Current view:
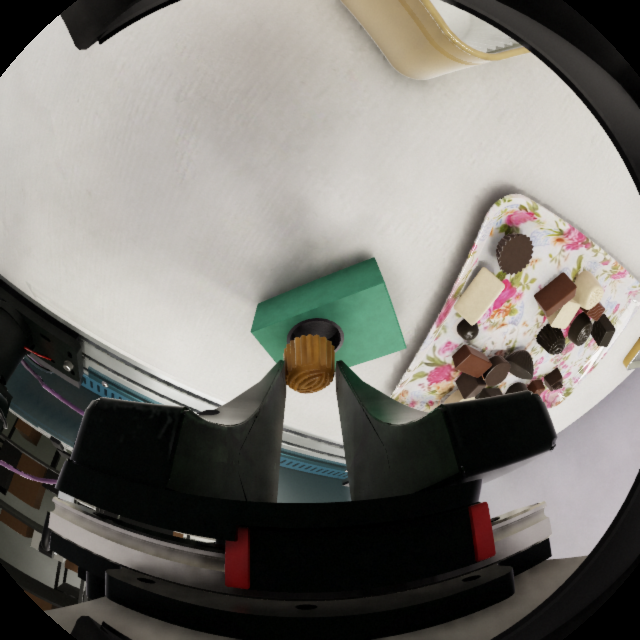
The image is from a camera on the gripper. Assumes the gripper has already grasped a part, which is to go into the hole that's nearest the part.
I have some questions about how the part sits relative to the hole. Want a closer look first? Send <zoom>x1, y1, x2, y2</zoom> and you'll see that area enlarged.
<zoom>260, 280, 390, 410</zoom>
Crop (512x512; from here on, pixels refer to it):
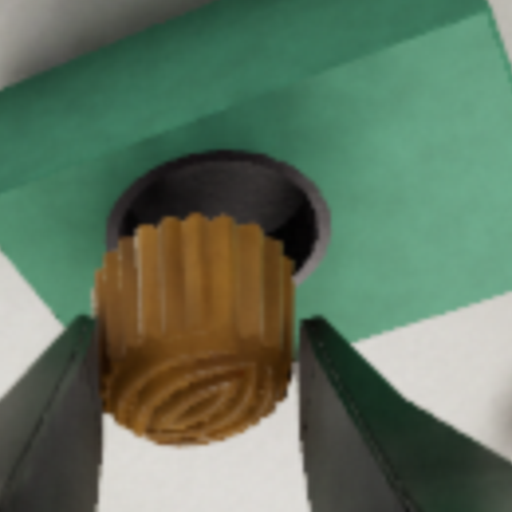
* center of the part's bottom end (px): x=193, y=285
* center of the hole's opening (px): x=217, y=238
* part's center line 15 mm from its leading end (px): x=194, y=366
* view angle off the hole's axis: 44°

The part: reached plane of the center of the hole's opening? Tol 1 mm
no
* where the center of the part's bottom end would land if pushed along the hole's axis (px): x=193, y=237

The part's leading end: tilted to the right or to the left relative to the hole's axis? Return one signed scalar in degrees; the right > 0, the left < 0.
-1
